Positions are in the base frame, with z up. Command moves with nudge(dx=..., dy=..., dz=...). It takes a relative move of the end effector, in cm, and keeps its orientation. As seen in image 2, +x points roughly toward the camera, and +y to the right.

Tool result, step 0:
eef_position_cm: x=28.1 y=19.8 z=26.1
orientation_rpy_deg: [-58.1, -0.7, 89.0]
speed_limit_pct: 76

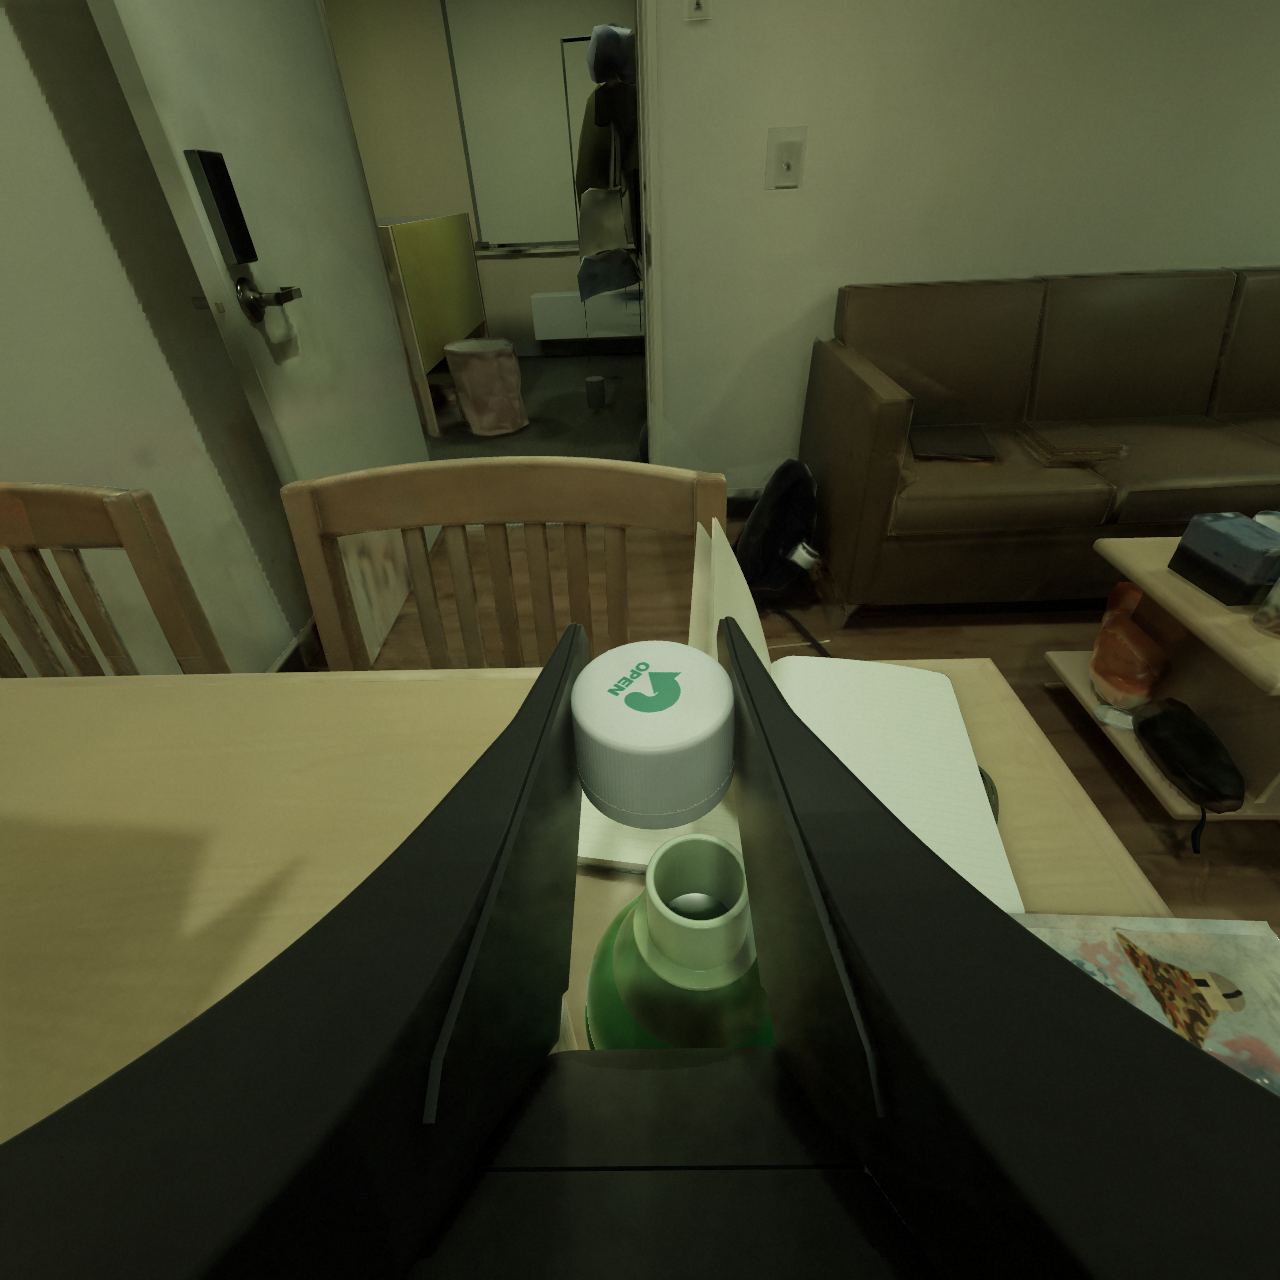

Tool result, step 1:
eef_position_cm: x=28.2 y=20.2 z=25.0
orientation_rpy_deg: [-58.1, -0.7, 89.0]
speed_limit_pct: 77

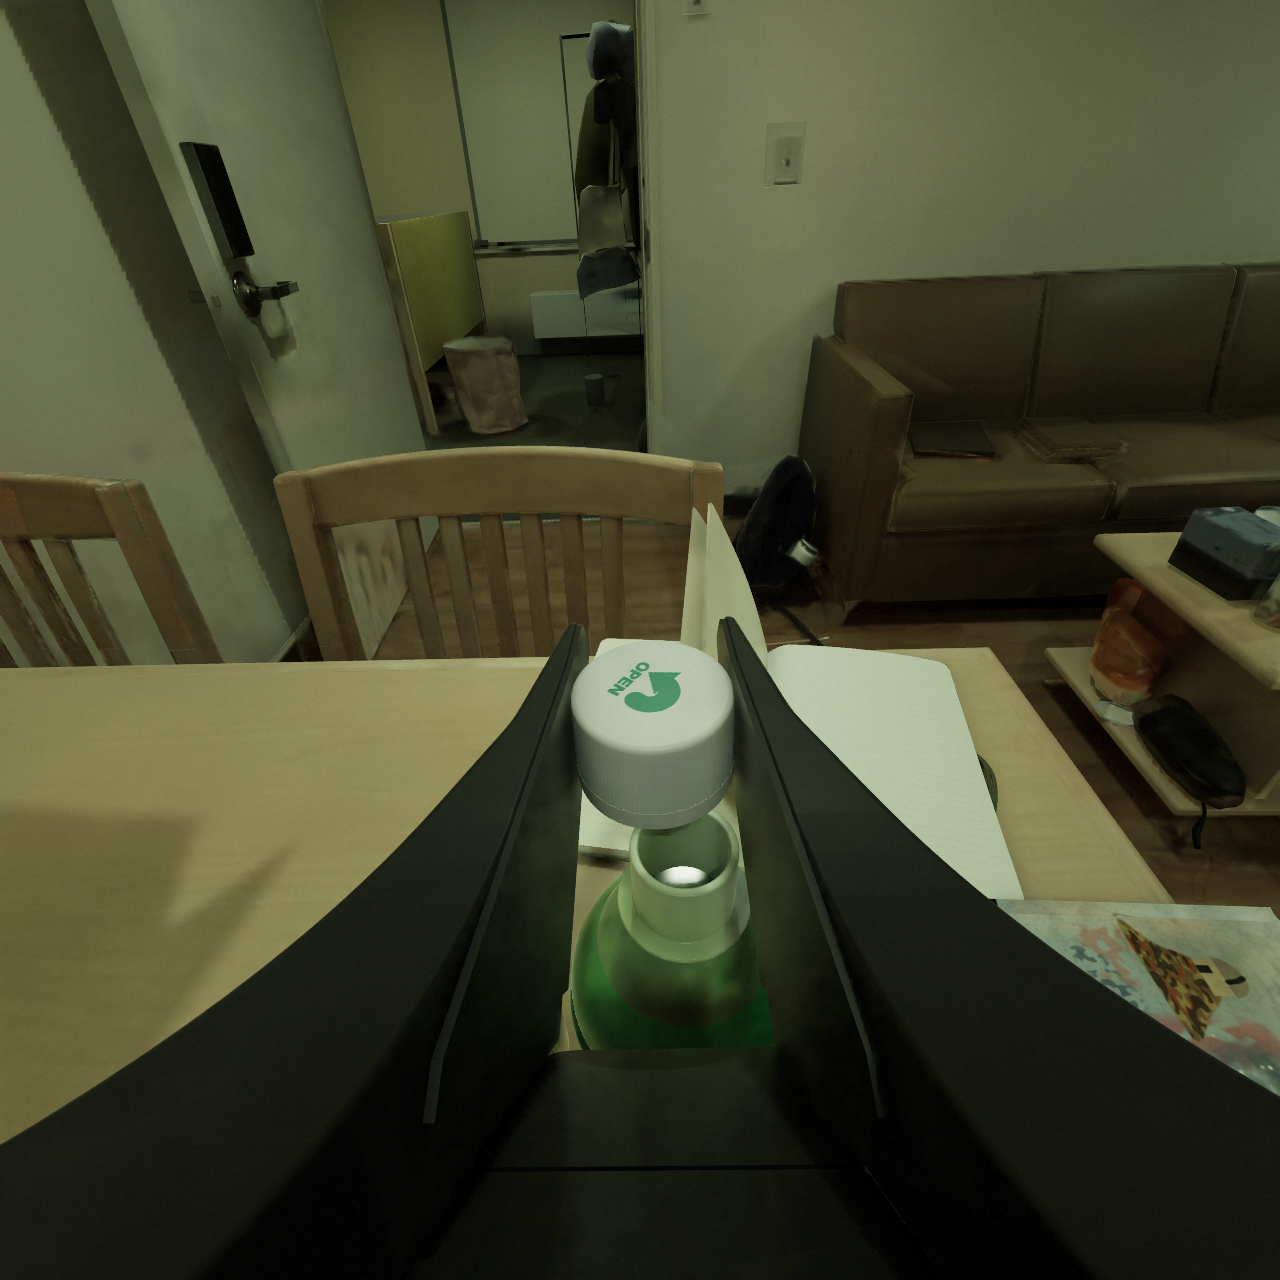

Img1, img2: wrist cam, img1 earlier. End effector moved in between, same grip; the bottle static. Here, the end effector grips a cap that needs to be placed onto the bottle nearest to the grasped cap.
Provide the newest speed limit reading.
77%
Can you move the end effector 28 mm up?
nudge(dx=0.0, dy=0.0, dz=2.8)
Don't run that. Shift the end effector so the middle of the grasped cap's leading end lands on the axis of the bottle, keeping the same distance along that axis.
nudge(dx=-0.1, dy=0.6, dz=0.0)
